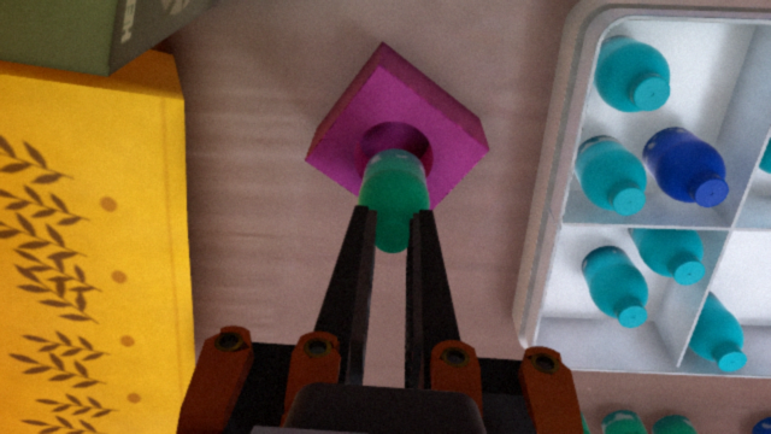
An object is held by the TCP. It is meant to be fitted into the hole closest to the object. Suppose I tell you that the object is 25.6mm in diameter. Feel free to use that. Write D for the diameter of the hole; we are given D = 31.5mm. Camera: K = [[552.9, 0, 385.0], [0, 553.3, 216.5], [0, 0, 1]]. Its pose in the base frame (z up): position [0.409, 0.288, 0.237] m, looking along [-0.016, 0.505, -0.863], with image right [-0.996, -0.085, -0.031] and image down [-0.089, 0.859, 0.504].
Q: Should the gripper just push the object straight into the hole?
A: Not yet. Swing the object's tail end 4 degrees closer to the camera, pivoting on its leading end. Shift the object 3.1 mm closer to the camera. Then push it straight in.
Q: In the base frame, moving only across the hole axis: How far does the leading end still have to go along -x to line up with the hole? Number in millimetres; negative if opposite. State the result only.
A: -1.0
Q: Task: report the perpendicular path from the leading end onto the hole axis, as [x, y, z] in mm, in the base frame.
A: [1.0, -3.1, 0.0]
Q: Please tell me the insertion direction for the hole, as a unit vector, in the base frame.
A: [0.00, 0.00, -1.00]
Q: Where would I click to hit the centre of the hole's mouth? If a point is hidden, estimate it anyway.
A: [393, 159]
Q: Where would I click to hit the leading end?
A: [394, 175]
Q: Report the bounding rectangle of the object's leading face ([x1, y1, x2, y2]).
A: [364, 147, 425, 200]
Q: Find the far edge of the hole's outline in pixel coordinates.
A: [391, 194]
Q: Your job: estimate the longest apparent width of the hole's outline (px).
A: 80 px
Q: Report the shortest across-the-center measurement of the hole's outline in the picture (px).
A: 72 px
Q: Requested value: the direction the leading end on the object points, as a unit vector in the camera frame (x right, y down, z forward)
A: [0.04, -0.57, 0.82]
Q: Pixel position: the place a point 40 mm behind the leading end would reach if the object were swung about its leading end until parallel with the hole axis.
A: [392, 229]
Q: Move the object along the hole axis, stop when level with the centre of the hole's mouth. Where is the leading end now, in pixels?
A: [395, 166]
